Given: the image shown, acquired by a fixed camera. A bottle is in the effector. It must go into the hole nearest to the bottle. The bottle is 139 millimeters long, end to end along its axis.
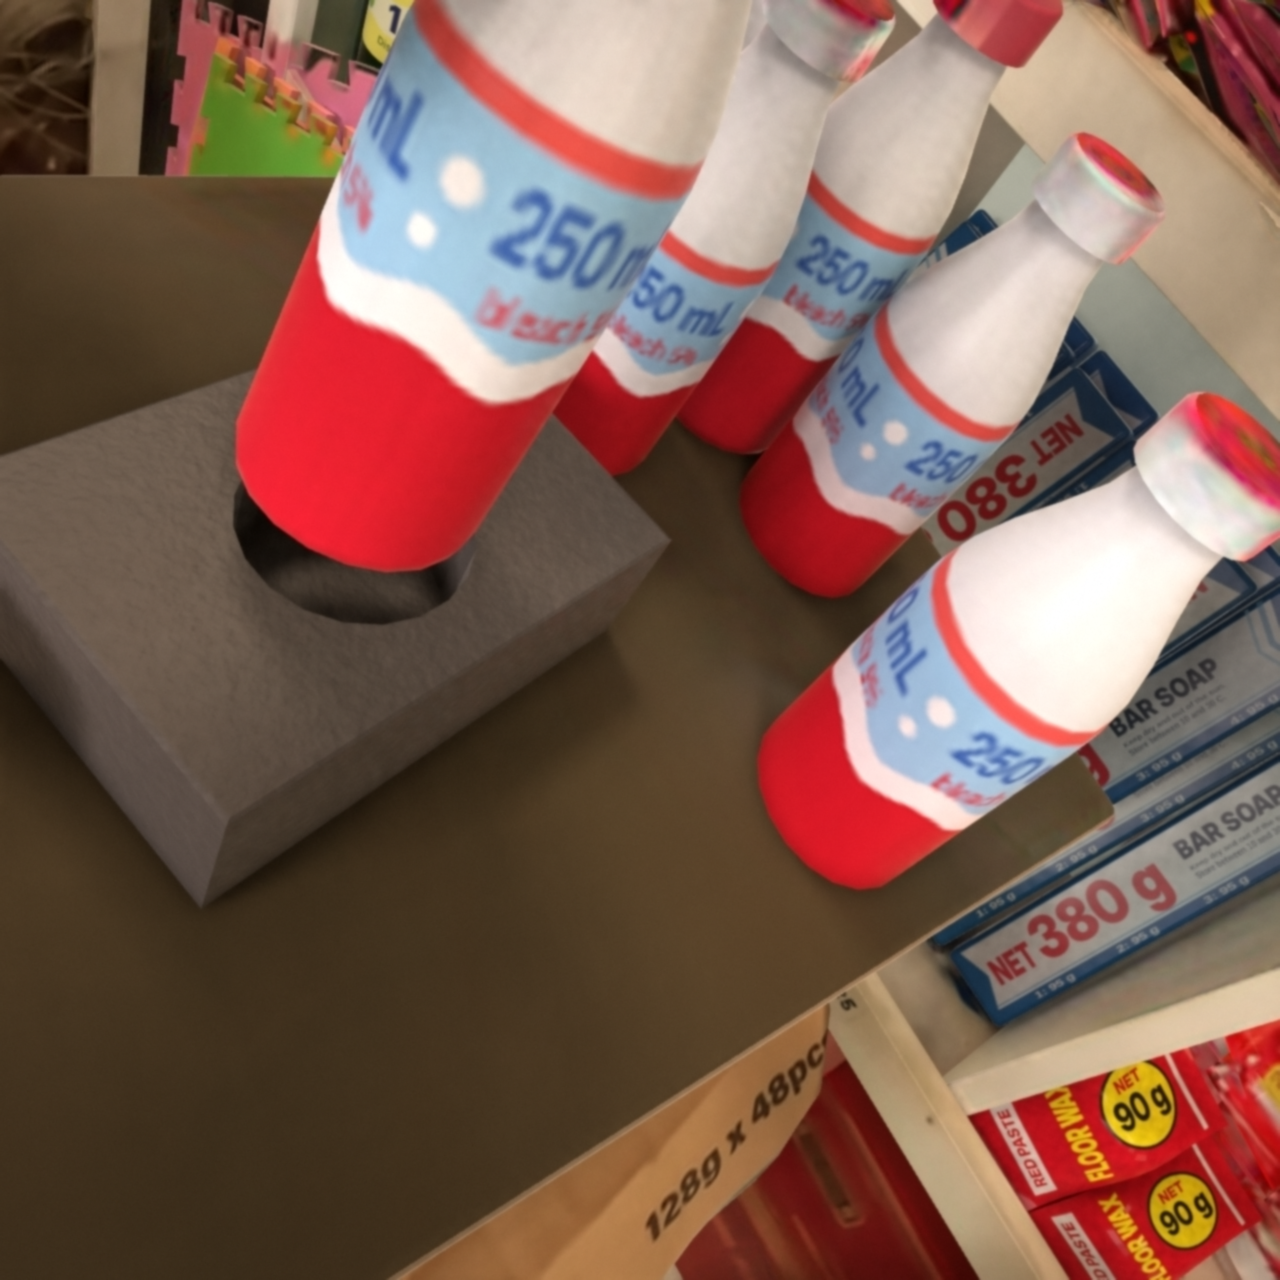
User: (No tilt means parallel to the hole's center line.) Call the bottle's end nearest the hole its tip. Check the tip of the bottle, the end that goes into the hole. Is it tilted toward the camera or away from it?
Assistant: Toward the camera
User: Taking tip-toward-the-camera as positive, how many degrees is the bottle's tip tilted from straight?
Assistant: 10 degrees
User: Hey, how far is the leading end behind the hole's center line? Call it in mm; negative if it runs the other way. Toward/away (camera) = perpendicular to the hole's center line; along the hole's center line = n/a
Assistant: -2
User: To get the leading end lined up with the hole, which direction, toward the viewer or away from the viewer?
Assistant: away
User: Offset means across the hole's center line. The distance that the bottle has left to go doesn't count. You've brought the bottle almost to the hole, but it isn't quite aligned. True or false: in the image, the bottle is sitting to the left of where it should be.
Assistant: True
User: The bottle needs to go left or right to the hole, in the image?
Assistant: Right
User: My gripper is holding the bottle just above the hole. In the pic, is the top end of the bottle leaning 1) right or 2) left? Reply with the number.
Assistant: 1
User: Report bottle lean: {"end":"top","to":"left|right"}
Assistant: {"end":"top","to":"right"}
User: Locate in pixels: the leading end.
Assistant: (355, 486)
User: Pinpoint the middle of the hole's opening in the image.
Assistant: (360, 523)
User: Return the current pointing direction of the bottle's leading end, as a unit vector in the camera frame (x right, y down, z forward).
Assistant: [-0.52, 0.61, 0.60]
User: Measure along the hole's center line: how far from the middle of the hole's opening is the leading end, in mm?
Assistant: 13 mm
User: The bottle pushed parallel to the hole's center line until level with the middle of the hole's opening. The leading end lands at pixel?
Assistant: (341, 527)
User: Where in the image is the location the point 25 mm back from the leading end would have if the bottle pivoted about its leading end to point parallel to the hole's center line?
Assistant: (386, 392)
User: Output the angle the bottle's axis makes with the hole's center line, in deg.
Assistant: 12
